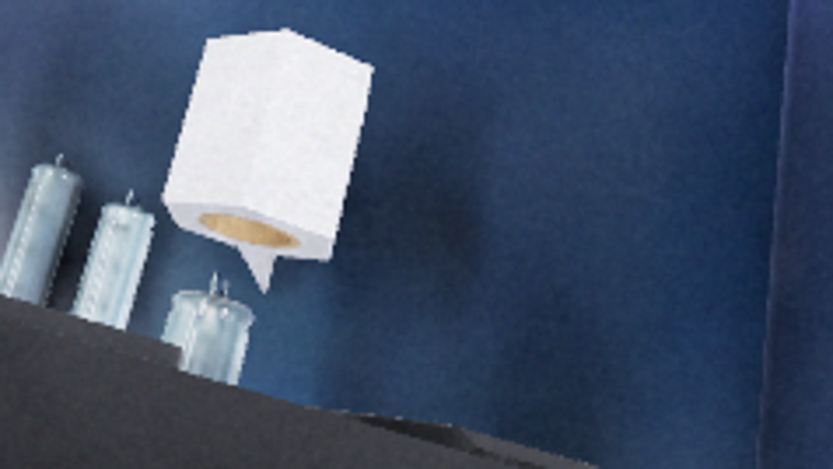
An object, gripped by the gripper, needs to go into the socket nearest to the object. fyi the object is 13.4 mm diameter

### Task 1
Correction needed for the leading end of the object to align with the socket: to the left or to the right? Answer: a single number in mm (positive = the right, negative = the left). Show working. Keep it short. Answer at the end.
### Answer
Leading end at (221, 276), socket at (248, 231)
Gap along the axis ≈ 9.4 mm
Pushed straight in, it lands at (235, 223)
Its miss has a component of 14.1 px to the left
Scale that way ≈ 5.87 px/mm
Offset = 14.1 / 5.87 = 2.4 mm
Answer: 2.4

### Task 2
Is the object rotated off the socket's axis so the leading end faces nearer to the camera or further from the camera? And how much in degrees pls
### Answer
nearer, 1°
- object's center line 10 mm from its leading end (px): (206, 334)
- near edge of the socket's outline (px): (251, 221)
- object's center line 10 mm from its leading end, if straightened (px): (206, 334)
